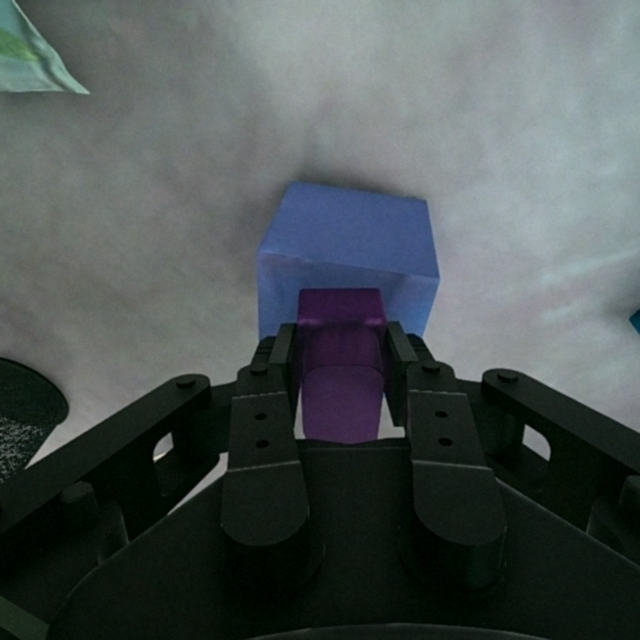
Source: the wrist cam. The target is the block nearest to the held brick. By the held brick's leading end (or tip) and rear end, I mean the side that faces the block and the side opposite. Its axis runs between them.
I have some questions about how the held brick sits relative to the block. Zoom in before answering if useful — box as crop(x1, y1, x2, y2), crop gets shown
crop(150, 170, 510, 530)
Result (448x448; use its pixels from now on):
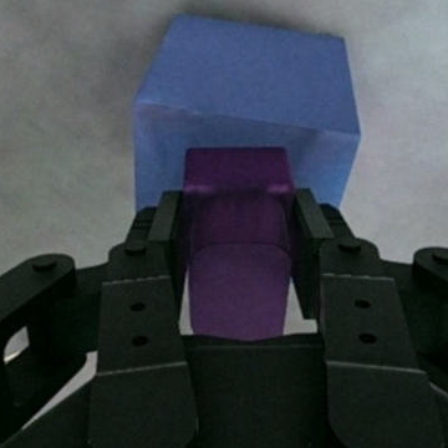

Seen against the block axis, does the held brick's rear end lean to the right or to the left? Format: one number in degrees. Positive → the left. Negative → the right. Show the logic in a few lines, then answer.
Leading end at (234, 226)
30 mm back along its center line: (238, 298)
If it were straight, that would be at (224, 299)
The difference has a component of 13.3 px to the right
At about 3.55 px/mm, that's 13.3 / 3.55 = 3.7 mm
Its rear end leans asin(3.7 / 30) = 7° that way, so its leading end points to the left
Final answer: -7

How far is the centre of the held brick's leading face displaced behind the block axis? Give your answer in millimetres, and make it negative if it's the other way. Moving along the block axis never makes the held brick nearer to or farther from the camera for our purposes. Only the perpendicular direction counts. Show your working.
Leading end at (234, 226), block at (234, 206)
Gap along the axis ≈ 5.5 mm
Pushed straight on, it lands at (236, 215)
Its miss has a component of 9.3 px away from the viewer
Scale that way ≈ 2.24 px/mm
Offset = 9.3 / 2.24 = 4.2 mm
Final answer: 4.2

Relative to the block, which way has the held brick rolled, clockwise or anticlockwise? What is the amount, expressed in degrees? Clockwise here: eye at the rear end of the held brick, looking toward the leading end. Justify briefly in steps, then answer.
Across its leading end, its midline runs from (188, 227) to (280, 226)
Matched to the block, that would run from (188, 224) to (279, 229)
So it's rolled about 5° anticlockwise
Final answer: Anticlockwise, 5°

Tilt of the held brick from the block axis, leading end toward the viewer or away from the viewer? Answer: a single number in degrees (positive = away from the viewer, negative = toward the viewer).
1
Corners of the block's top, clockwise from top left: (130, 100), (364, 131), (315, 289), (135, 262)
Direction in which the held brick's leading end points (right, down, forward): [0.00, -0.61, 0.79]
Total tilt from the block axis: 7°
